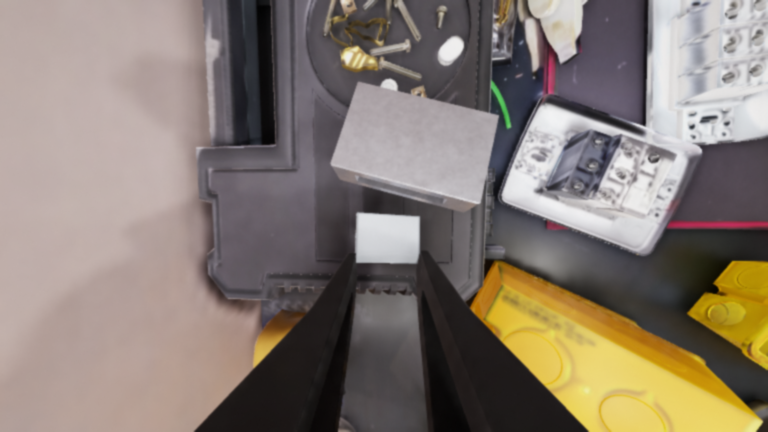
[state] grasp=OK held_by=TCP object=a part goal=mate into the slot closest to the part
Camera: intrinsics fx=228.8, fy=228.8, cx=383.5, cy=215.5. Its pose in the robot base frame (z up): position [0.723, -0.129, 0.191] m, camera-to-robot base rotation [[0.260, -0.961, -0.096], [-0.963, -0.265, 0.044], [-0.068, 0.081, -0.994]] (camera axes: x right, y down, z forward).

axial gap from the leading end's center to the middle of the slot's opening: 5.7 mm

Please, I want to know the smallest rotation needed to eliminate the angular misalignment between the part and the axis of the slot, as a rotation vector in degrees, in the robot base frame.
[-4, 2, -14]

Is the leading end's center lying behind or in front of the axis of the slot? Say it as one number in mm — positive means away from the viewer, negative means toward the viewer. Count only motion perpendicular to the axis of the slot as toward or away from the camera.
20.9

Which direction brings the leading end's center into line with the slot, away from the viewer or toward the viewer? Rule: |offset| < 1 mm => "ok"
toward

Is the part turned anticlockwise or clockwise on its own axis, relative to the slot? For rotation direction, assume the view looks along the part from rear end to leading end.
clockwise

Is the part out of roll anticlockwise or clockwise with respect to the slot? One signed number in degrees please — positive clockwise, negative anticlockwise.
14

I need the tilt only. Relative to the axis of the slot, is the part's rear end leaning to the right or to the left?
right

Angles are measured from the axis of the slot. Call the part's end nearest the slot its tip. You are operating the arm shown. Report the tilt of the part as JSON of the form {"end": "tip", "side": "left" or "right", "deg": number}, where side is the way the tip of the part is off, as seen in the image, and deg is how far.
{"end": "tip", "side": "left", "deg": 14}

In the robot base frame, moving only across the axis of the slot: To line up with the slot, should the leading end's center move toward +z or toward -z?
+z
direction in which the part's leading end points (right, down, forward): [0.03, -0.99, 0.14]
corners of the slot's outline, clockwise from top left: (354, 175), (447, 199), (442, 204), (357, 181)

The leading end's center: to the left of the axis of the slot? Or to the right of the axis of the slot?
left

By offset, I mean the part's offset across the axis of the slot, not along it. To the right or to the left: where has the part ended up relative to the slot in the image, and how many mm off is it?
To the left, 1.6 mm

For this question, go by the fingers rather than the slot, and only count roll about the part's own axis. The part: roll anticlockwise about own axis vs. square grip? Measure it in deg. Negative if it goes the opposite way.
-13
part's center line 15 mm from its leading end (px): (388, 250)
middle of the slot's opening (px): (400, 190)

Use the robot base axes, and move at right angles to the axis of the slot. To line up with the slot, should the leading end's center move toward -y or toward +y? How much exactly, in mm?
1.9 mm -y

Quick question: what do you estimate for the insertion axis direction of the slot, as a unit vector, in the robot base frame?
[0.97, 0.00, -0.26]
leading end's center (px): (388, 214)
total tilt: 14 degrees
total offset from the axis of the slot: 20.9 mm
